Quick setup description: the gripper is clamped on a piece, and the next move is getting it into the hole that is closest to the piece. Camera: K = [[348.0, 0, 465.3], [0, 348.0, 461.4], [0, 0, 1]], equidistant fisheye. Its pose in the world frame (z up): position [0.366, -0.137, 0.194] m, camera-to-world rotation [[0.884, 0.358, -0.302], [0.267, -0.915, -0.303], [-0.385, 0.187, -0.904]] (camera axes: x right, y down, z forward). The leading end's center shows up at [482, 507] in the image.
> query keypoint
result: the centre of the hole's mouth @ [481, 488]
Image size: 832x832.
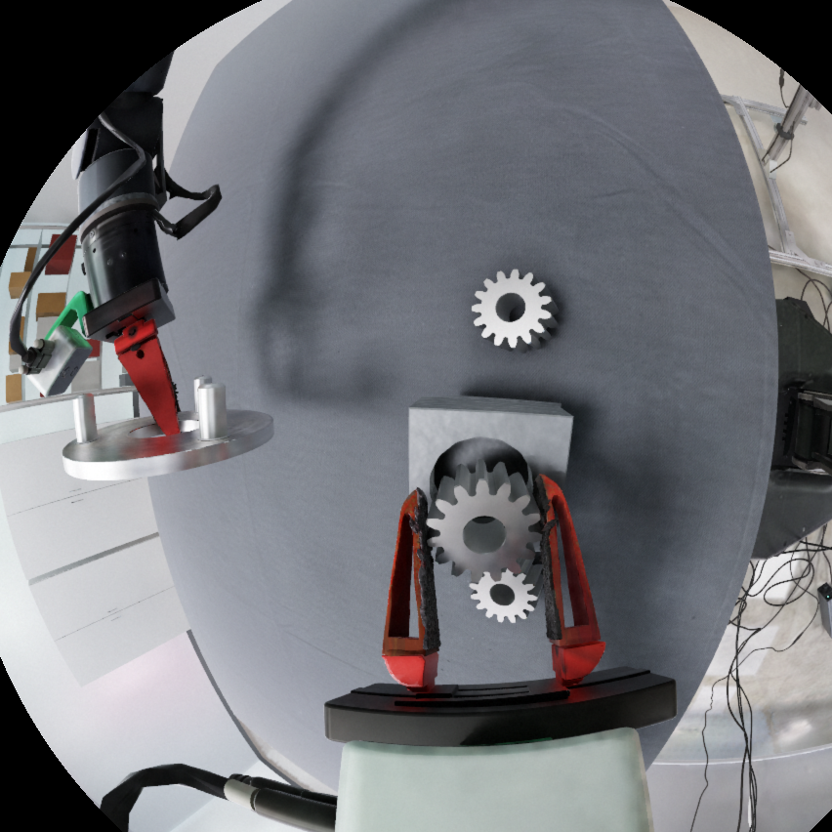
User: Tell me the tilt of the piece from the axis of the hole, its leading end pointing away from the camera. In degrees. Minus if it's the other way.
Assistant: +1.4
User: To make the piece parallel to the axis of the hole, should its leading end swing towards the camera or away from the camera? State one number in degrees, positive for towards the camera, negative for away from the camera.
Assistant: +1.4
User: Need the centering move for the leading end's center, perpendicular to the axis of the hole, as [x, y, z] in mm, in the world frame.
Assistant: [-2.7, 7.6, 1.1]
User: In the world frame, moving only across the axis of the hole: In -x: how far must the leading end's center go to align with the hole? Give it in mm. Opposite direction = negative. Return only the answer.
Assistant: +2.7
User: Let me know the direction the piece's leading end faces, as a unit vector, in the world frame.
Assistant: [-0.37, -0.03, -0.93]
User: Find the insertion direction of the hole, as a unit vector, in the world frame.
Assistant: [-0.37, 0.00, -0.93]
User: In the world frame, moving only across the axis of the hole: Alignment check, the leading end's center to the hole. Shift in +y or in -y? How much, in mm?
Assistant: 7.6 mm +y
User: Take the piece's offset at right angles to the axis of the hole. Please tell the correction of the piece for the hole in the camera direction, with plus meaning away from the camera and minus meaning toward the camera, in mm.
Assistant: -8.1 mm
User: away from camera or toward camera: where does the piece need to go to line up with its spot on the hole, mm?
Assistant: toward camera, 8.1 mm
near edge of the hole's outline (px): [480, 436]
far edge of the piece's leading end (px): [483, 550]
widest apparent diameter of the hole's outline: 104 px
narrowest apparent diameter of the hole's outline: 96 px
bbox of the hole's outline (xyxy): [429, 436, 533, 533]
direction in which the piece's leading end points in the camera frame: [0.02, -0.28, 0.96]
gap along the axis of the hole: 1.7 mm
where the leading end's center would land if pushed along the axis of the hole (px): [482, 505]
